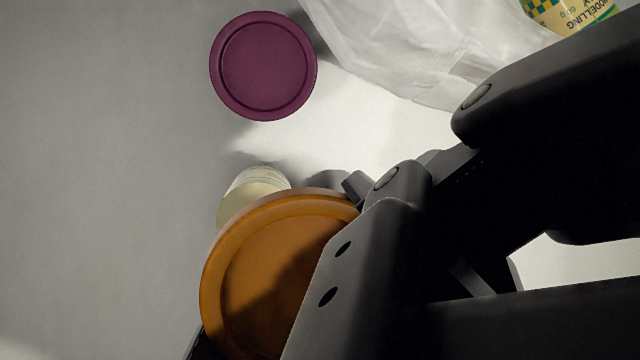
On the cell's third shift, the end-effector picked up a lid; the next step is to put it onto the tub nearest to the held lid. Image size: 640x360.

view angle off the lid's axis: 27 degrees

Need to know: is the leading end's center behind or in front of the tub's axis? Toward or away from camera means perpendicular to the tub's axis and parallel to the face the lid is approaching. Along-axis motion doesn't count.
in front
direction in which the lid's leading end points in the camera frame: [-0.15, -0.23, 0.96]
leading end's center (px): (304, 284)
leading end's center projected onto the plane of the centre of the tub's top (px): (292, 168)
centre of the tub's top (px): (257, 222)
